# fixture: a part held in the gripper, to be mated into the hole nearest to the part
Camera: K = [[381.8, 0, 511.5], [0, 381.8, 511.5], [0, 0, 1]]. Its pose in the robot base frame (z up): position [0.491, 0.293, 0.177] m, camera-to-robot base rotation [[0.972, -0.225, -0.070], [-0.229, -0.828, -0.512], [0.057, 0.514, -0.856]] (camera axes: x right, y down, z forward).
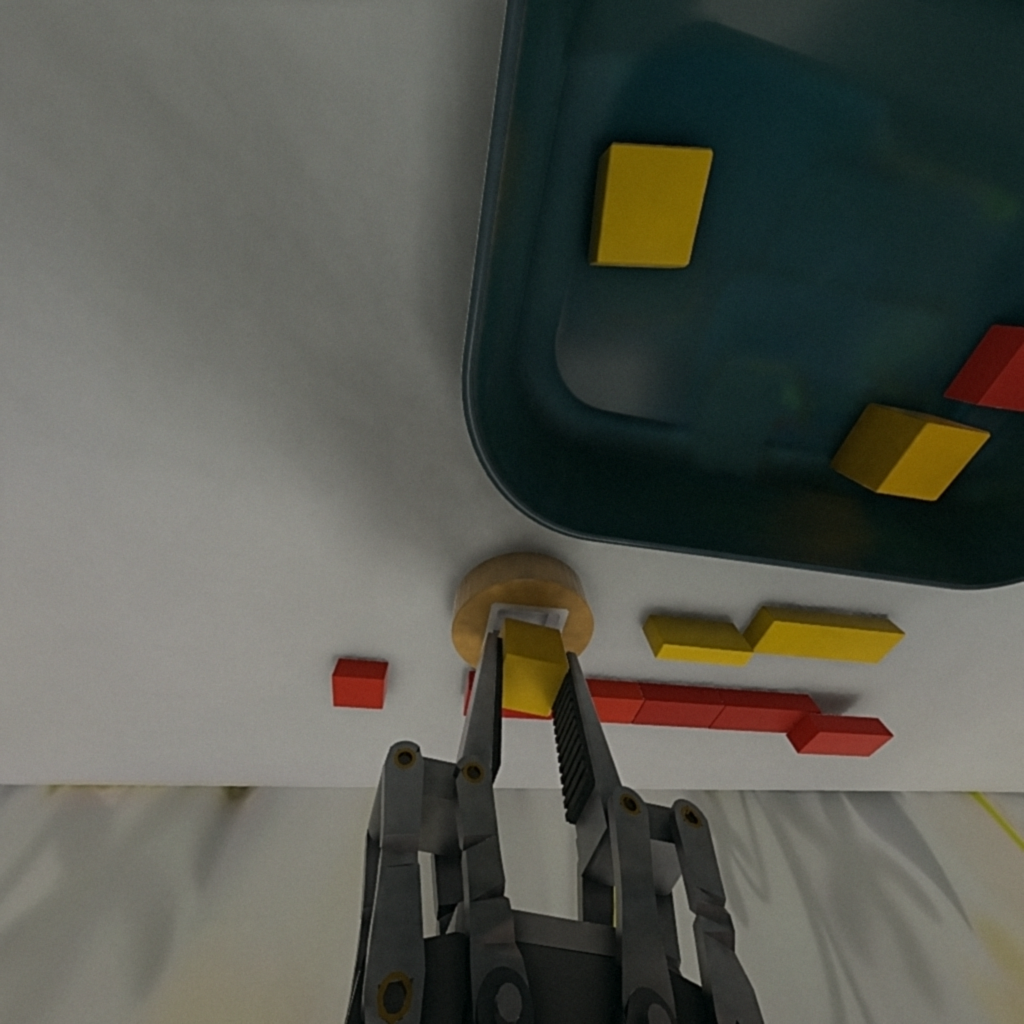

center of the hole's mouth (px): (523, 634)
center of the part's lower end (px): (524, 646)
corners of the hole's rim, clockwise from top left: (498, 608), (561, 614), (546, 657), (487, 653)
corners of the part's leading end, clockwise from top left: (504, 615), (561, 628), (542, 675), (488, 664)
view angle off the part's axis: 39 deg
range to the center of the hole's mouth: 20.6 cm
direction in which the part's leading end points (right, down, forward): [-0.03, -0.33, 0.94]
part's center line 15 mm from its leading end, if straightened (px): (527, 672)
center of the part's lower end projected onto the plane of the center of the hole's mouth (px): (523, 637)
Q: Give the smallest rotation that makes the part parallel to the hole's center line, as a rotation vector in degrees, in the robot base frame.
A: [12, -1, 0]
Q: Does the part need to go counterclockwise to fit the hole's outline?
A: Yes
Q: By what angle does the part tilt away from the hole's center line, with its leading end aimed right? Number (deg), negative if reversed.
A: 0
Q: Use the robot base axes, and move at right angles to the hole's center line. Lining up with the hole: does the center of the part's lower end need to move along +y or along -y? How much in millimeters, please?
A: +y, 2.1 mm
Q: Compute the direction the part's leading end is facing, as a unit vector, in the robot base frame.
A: [-0.02, -0.21, -0.98]
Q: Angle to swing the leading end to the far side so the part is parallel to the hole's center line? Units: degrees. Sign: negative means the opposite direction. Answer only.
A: -12
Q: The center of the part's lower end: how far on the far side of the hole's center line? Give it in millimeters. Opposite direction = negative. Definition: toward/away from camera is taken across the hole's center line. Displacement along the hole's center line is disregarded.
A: 2.2
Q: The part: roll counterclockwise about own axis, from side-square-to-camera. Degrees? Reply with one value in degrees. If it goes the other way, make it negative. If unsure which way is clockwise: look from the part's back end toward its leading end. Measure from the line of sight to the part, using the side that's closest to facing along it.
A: -21
